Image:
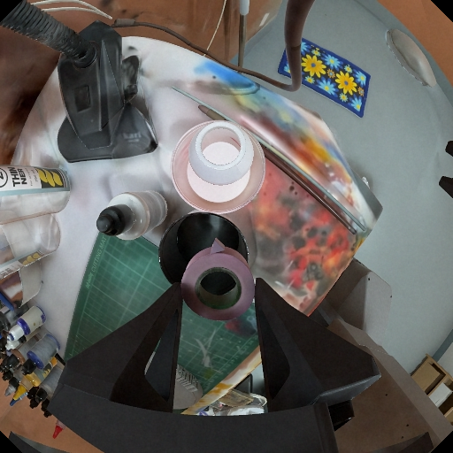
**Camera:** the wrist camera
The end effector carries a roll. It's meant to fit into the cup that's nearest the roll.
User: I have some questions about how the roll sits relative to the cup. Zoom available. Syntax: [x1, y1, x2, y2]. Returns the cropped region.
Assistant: [120, 120, 310, 310]
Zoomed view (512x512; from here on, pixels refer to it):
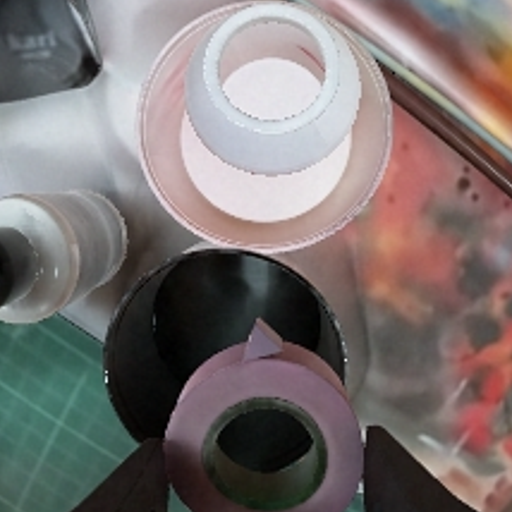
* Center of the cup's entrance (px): (223, 373)
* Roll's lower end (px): (264, 427)
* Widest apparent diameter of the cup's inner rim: 238 px
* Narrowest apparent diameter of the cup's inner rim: 223 px
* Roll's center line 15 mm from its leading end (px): (263, 450)
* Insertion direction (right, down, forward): [-0.03, -0.19, 0.98]
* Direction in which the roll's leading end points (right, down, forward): [-0.03, -0.09, 1.00]
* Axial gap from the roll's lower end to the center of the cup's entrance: 16.8 mm
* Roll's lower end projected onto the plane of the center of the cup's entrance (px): (264, 400)
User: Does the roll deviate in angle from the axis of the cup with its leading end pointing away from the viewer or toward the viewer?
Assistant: Away
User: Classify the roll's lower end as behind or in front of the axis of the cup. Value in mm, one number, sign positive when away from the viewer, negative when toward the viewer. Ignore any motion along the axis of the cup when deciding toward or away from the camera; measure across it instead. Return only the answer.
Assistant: 6.0
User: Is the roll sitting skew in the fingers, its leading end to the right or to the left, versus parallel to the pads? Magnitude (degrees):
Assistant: 0°
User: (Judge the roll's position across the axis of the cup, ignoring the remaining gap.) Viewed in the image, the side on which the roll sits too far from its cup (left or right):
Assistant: Right
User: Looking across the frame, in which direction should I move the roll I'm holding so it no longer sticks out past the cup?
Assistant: To the left.
